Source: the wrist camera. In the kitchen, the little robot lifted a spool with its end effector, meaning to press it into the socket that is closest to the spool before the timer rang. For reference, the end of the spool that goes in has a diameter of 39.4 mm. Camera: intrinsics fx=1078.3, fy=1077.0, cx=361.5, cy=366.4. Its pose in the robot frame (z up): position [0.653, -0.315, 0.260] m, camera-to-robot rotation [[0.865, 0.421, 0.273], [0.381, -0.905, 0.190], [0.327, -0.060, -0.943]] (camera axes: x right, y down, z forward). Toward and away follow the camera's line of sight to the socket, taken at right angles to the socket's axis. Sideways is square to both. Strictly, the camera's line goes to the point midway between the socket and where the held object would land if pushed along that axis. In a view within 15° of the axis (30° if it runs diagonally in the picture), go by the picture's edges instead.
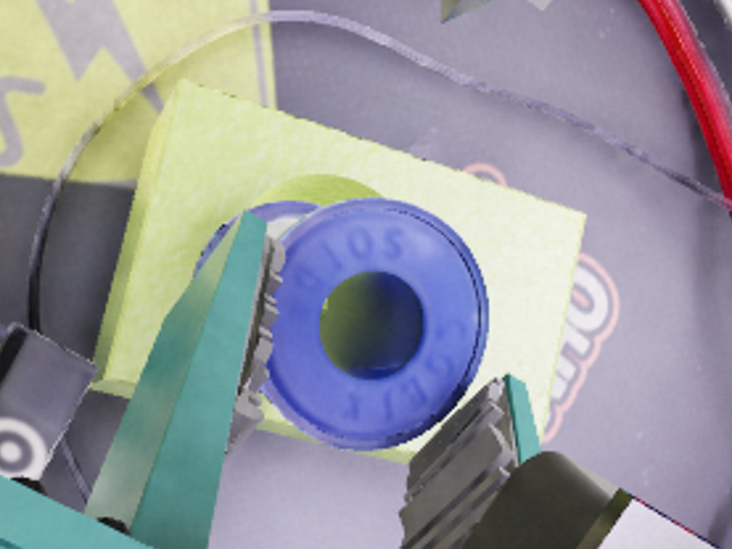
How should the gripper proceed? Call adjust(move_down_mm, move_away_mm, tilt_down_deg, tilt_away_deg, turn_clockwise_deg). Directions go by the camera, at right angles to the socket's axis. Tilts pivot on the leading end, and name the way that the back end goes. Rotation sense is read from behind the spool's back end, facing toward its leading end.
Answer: adjust(-1.3, 13.3, -11, 6, 0)
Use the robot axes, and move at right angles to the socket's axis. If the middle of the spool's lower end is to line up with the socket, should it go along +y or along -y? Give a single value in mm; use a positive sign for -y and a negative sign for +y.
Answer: -11.1
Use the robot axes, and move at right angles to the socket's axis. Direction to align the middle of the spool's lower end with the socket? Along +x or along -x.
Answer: +x
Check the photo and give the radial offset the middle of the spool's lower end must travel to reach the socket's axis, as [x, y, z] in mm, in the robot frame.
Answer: [7.4, 11.1, 0.0]
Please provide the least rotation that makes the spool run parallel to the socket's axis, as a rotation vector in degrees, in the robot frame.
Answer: [-11, -5, 0]
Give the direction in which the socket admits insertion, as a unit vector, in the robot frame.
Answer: [0.00, 0.00, -1.00]
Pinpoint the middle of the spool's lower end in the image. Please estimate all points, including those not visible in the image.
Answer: (287, 298)
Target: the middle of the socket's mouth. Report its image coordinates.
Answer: (328, 271)
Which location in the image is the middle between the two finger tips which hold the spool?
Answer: (347, 355)
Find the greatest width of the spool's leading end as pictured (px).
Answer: 194 px
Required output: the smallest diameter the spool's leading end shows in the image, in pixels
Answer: 188 px
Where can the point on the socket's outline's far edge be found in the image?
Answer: (411, 232)
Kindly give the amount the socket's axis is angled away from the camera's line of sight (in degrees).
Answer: 19.3°
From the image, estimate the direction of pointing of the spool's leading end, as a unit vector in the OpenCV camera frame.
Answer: [-0.31, -0.15, 0.94]
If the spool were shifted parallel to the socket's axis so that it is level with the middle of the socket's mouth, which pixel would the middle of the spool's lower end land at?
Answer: (276, 302)
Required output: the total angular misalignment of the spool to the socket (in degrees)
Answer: 12.2°
